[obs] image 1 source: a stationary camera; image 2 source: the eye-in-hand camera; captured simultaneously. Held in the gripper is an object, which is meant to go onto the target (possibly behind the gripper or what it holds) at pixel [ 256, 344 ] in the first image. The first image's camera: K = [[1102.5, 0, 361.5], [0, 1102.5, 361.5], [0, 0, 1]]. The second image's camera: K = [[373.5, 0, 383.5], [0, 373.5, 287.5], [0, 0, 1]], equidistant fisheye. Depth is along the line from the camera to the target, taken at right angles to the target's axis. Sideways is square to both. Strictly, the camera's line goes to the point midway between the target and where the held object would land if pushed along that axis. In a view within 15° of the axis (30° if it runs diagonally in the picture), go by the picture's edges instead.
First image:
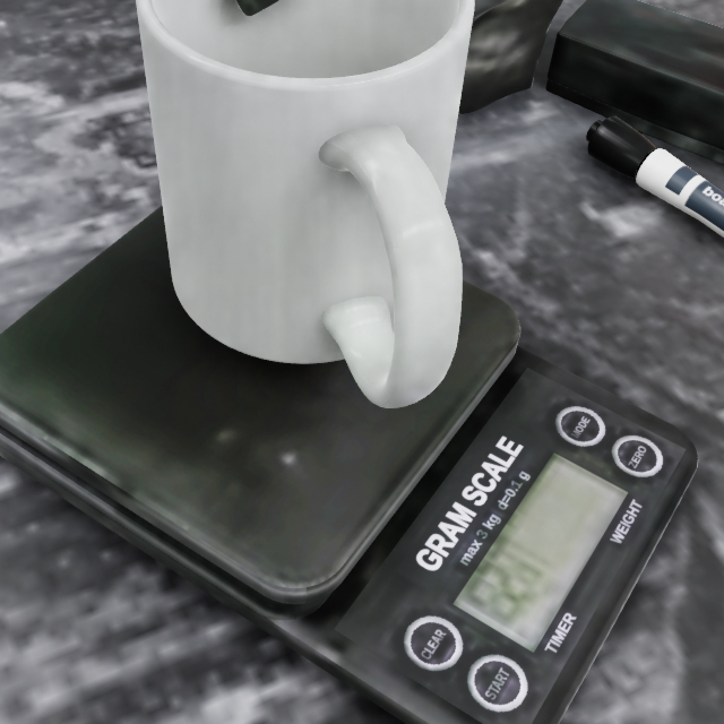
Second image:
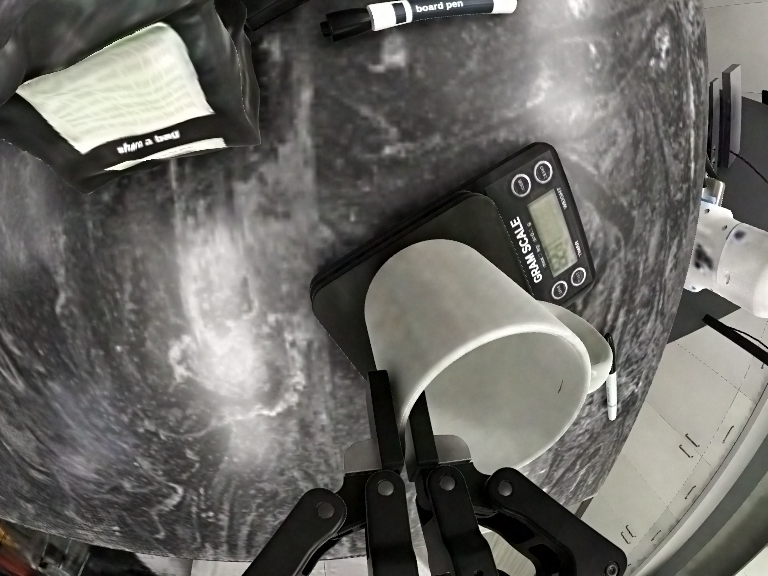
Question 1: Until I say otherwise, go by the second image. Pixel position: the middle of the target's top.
[443, 323]

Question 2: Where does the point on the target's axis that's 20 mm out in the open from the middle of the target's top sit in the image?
[453, 338]

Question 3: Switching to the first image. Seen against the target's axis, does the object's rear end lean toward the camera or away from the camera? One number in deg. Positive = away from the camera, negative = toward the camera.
0

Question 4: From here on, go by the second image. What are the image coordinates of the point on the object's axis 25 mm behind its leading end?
[445, 325]

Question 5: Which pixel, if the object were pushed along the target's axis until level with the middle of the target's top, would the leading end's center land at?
[426, 295]

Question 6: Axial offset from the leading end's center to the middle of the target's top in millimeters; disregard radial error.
13 mm

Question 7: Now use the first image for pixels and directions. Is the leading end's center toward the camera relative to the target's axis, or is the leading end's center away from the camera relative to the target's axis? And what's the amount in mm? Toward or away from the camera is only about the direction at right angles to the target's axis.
20 mm away

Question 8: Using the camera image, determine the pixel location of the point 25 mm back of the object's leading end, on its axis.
[303, 206]

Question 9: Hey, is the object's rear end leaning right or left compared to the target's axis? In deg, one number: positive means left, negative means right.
2

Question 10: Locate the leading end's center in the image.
[303, 268]

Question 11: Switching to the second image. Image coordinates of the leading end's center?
[432, 304]

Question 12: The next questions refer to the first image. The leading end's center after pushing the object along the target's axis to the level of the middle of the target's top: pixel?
[301, 298]
